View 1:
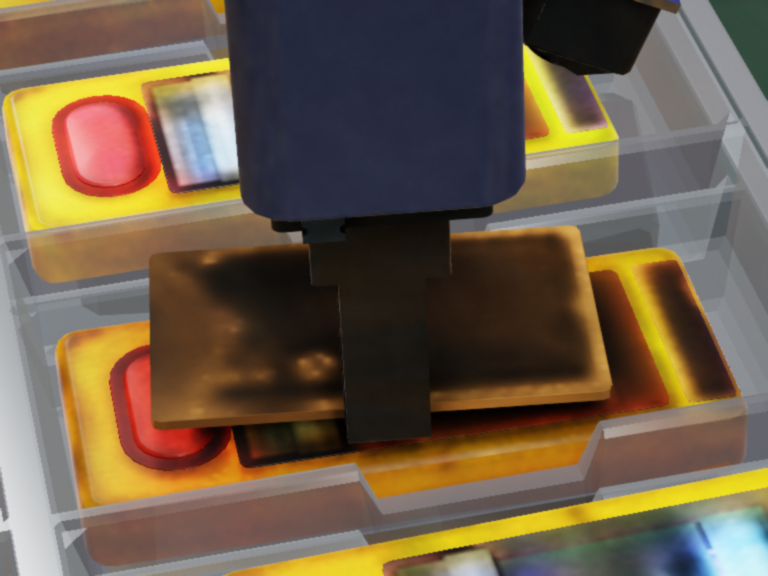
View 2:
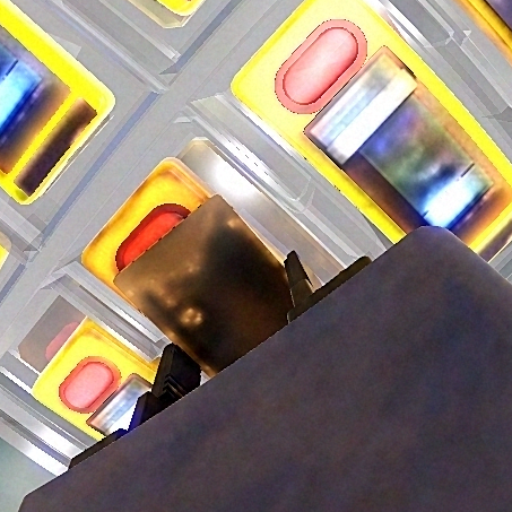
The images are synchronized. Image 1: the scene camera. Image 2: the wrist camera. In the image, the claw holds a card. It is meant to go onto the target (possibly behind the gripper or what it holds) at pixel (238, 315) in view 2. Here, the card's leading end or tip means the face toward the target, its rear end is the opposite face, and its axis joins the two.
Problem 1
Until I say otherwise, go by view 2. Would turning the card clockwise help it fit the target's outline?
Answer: No.

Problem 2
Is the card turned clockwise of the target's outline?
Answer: Yes.

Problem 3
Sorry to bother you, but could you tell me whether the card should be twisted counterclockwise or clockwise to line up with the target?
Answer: Counterclockwise

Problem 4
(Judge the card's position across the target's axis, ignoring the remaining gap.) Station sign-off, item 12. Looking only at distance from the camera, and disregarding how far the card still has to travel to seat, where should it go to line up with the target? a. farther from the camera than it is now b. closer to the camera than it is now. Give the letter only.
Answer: a
